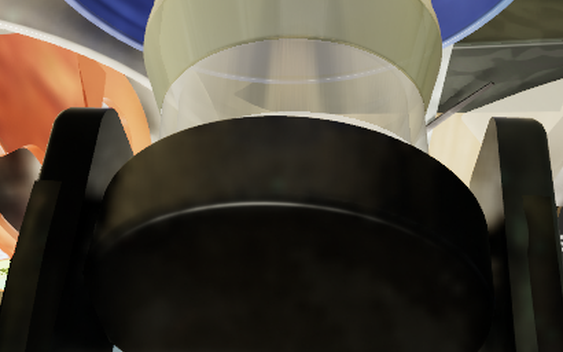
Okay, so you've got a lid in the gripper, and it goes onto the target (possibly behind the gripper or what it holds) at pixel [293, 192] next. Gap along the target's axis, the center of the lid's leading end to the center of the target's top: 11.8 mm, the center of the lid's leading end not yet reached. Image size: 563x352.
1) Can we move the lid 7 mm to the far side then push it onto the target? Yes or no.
No. Swing the lid's tail end 4.0° right and 7.2° to the far side, pivoting on its leading end. Then make that move, and guide it straight on.
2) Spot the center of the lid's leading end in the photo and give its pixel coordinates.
(293, 244)
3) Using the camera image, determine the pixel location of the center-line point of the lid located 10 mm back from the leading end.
(287, 313)
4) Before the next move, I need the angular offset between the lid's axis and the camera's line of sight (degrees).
56.4°
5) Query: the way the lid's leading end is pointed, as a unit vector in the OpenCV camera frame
[0.06, -0.75, 0.66]
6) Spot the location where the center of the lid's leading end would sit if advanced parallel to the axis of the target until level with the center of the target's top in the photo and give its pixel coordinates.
(292, 168)
